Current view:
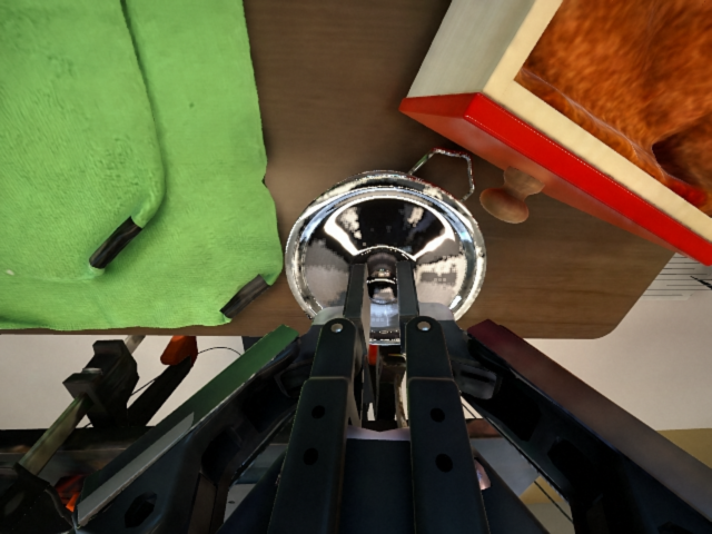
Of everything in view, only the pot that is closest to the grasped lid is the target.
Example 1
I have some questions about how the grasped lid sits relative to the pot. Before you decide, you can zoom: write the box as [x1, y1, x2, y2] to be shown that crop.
[240, 100, 540, 400]
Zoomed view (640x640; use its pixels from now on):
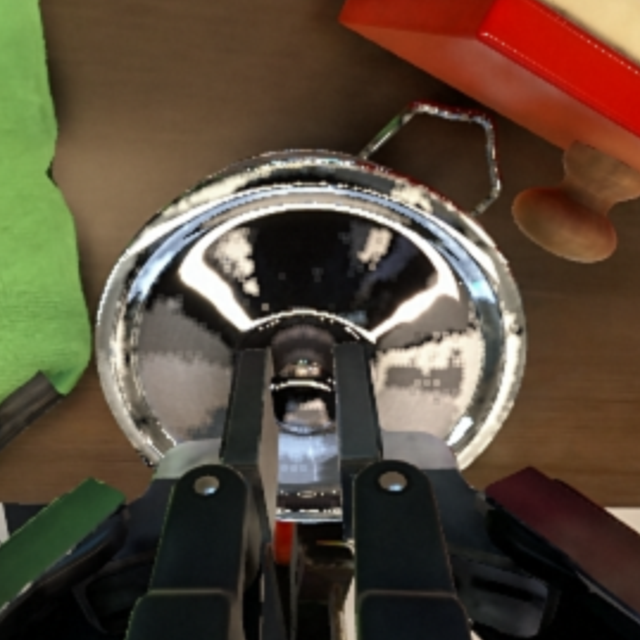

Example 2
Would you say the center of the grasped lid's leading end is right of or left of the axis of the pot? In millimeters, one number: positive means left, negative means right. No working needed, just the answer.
+0.8

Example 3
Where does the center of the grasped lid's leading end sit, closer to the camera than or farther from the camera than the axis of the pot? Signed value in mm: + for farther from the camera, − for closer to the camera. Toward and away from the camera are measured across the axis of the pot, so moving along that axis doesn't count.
-6.1

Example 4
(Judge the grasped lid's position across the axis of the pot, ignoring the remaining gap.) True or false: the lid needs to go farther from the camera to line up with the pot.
True

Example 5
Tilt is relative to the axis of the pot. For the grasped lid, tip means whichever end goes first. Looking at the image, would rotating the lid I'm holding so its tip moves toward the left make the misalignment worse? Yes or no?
No

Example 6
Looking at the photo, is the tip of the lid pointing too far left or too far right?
It's pointing too far right.
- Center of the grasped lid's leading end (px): [303, 371]
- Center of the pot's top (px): [295, 327]
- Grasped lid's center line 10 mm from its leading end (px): [303, 396]
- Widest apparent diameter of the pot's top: 348 px
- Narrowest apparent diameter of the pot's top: 303 px
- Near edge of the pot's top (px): [251, 156]
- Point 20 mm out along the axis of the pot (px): [305, 365]
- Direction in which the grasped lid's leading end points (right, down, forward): [0.08, -0.53, 0.84]
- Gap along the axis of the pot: 31.4 mm
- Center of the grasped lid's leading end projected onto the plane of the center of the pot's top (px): [288, 310]
